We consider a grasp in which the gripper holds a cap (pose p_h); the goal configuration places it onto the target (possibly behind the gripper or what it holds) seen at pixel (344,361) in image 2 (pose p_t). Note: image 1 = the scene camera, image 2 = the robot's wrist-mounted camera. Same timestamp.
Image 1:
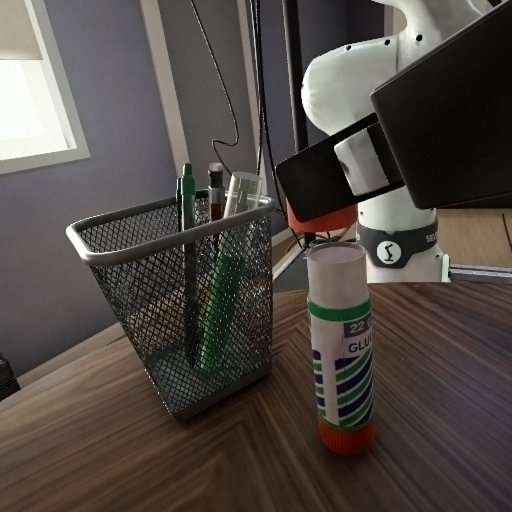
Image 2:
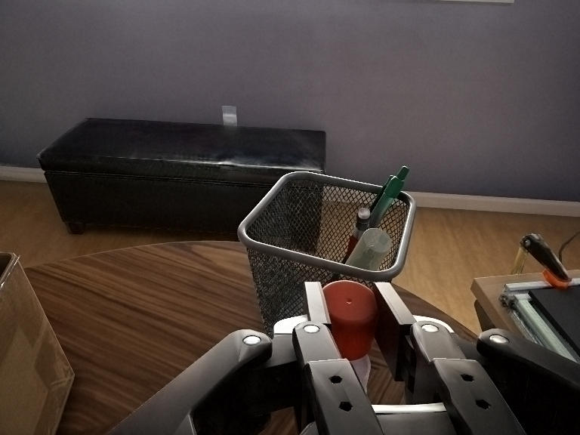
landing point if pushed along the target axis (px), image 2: (339, 354)
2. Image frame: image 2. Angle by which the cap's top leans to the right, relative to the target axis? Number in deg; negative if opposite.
0
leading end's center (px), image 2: (342, 335)
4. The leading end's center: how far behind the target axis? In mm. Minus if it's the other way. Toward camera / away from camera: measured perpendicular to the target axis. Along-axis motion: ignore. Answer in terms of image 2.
3.3
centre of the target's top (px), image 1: (335, 251)
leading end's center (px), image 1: (322, 221)
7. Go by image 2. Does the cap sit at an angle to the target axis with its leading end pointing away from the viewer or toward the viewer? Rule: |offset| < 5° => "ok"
ok
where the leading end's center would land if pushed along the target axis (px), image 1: (324, 252)
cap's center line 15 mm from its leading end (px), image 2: (346, 311)
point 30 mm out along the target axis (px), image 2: (353, 315)
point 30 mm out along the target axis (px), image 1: (331, 176)
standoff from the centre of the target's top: 12.9 mm
